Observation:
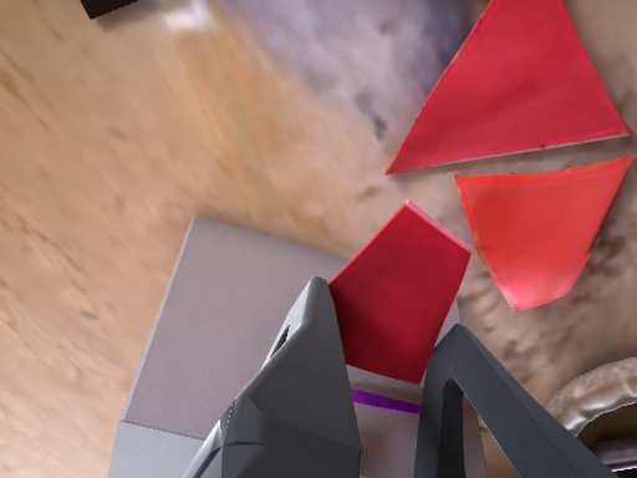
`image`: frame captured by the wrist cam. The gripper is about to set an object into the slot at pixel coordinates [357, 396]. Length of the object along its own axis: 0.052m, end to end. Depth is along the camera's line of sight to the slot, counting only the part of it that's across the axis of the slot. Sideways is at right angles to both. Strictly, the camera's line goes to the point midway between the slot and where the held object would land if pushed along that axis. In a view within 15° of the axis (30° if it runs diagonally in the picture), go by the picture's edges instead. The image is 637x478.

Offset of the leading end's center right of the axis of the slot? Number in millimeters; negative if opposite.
-6.0
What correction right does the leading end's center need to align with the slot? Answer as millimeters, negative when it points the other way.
6.0
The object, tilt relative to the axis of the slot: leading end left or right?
left
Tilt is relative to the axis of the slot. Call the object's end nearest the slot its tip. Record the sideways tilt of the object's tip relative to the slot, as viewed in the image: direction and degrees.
Left, 5°
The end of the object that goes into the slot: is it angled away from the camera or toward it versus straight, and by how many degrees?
Toward the camera, 3°
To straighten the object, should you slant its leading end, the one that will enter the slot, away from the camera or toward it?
away
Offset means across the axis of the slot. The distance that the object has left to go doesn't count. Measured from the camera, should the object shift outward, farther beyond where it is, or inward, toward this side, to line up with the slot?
Outward
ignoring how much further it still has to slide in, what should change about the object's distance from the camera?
make it farther
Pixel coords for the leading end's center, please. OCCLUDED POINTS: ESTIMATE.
(348, 364)
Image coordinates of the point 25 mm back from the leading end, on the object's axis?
(389, 298)
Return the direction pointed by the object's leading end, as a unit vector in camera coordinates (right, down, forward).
[-0.39, 0.75, 0.53]
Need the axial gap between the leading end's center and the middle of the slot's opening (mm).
14.6
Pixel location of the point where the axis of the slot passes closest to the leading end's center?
(374, 362)
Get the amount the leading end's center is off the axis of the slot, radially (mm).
8.0
